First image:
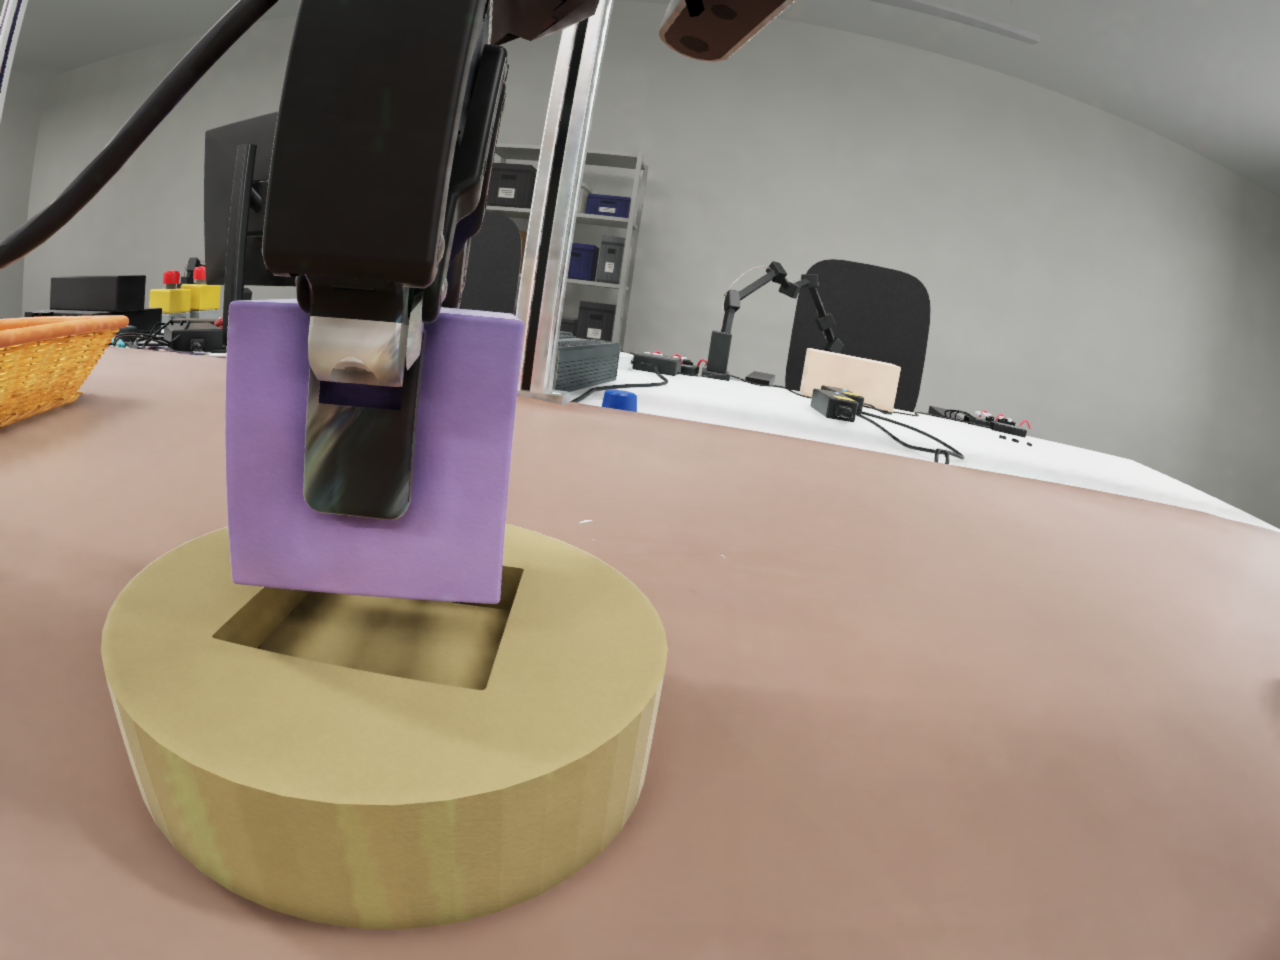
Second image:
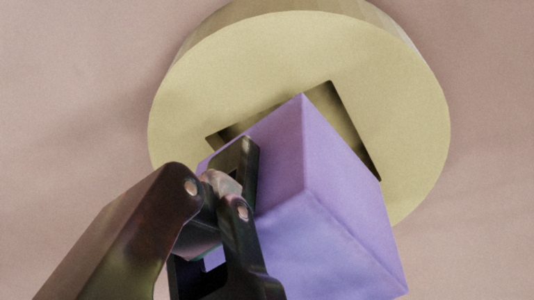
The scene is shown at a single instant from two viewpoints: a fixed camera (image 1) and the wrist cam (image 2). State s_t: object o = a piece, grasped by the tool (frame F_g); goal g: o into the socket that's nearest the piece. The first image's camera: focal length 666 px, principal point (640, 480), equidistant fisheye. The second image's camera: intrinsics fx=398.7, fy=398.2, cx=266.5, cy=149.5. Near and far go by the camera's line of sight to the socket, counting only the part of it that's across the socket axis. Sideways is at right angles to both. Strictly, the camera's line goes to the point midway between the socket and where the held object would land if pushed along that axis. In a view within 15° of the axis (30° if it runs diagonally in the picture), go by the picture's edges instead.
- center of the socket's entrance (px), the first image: (382, 600)
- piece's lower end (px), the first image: (380, 547)
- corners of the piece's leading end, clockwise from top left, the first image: (298, 503), (495, 517), (500, 606), (231, 585)
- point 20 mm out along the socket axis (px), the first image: (382, 528)
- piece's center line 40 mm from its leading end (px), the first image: (386, 391)
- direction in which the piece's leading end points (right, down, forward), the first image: [-0.13, 0.96, 0.24]
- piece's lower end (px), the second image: (288, 172)
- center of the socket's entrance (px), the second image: (295, 159)
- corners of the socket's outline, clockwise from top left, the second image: (203, 137), (330, 79), (382, 180), (269, 221)
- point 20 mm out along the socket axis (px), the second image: (296, 186)
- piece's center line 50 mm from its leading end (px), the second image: (287, 257)
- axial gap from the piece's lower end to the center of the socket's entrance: 13.0 mm
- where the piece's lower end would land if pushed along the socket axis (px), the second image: (288, 155)
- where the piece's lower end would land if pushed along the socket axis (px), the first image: (380, 592)
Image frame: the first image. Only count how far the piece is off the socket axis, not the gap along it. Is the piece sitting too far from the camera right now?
Yes
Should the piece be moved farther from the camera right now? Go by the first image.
No
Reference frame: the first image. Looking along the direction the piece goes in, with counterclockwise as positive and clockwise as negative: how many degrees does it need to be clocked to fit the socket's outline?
-10.8°
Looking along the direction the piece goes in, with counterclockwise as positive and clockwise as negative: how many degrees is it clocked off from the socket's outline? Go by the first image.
10.8°
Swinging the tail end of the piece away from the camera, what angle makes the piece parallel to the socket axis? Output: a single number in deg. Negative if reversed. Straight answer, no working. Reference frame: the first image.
-1.2
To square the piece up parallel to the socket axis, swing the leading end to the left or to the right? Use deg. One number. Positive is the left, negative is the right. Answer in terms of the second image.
0.6
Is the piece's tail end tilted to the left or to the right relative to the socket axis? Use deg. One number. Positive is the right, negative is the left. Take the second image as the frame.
-0.6
